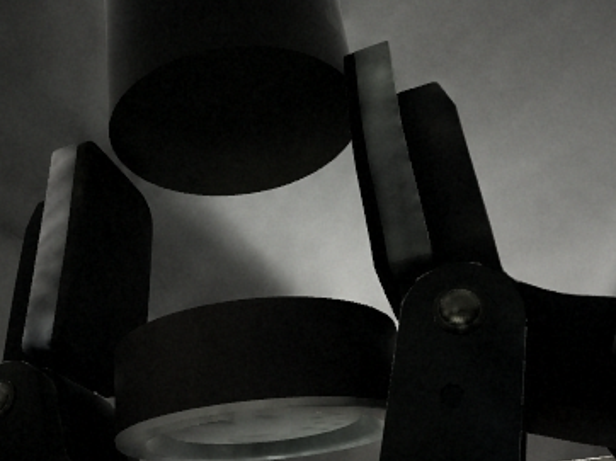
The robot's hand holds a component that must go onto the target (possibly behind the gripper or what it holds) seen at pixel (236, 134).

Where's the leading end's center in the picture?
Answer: (256, 349)
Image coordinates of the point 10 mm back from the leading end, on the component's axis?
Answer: (262, 418)
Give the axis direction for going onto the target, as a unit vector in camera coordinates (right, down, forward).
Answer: [-0.10, -0.92, 0.38]
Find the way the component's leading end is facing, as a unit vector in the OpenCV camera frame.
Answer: [-0.08, -0.91, 0.41]
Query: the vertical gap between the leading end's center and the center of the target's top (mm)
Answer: 35.1
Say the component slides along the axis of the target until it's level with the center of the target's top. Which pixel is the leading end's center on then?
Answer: (233, 146)
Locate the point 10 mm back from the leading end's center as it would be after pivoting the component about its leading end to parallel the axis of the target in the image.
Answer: (264, 418)
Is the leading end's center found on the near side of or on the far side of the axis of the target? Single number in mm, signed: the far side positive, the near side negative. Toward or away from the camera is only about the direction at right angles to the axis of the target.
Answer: 3.3
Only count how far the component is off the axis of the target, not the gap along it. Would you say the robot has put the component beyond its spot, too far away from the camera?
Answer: Yes
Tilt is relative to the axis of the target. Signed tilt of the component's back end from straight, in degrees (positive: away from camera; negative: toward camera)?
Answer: -2°
